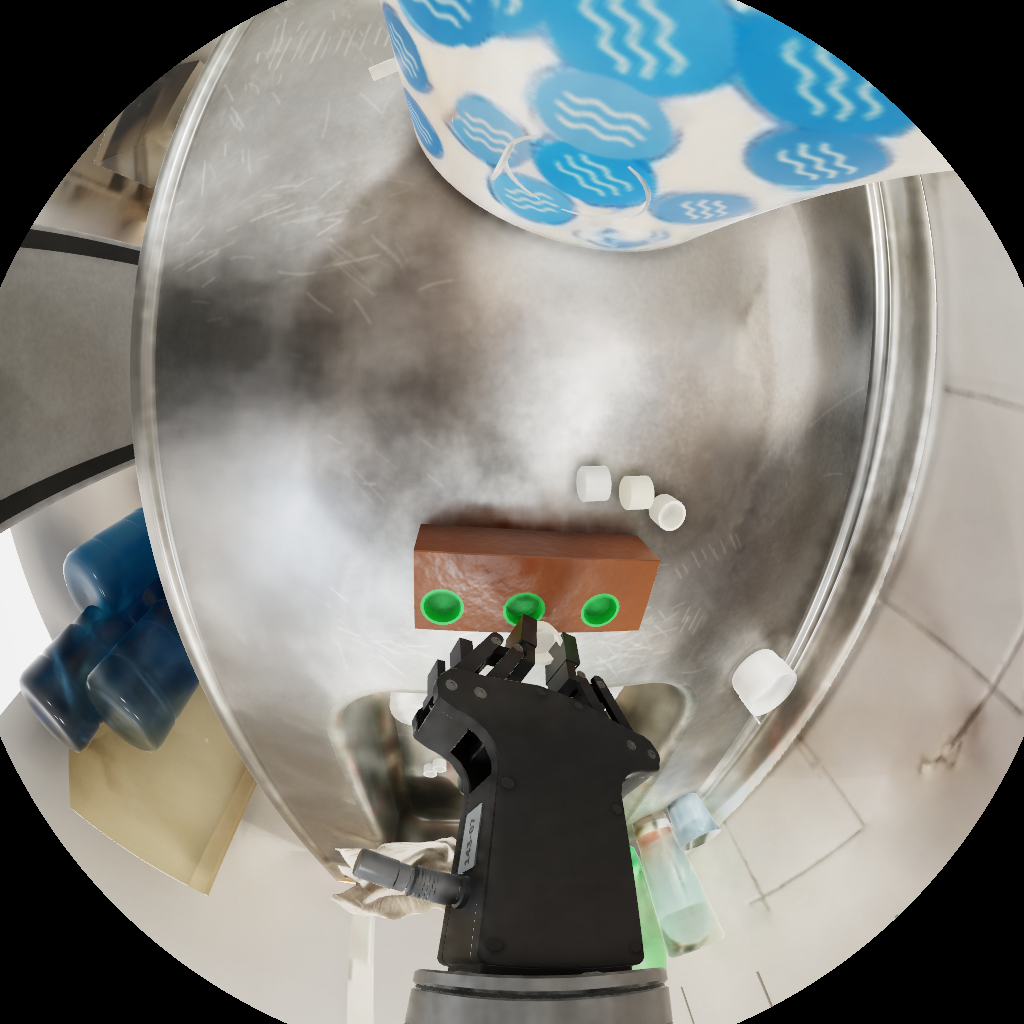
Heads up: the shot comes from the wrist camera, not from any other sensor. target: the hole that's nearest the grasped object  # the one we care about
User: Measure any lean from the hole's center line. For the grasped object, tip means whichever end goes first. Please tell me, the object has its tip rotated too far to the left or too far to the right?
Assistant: Too far to the left.
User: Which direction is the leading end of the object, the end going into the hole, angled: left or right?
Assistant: left
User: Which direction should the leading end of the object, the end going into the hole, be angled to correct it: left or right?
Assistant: right
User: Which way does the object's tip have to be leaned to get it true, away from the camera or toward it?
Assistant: Toward
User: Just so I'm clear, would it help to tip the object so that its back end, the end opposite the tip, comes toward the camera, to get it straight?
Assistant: No
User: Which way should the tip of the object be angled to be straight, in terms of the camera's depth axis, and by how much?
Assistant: Toward the camera, 21°
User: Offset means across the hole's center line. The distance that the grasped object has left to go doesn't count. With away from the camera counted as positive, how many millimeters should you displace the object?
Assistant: -6.3 mm
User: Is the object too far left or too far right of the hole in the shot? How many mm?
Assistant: Right, 3.3 mm
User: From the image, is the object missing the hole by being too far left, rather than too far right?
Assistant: No
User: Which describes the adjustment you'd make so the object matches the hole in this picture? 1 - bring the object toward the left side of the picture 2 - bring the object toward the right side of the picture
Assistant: 1
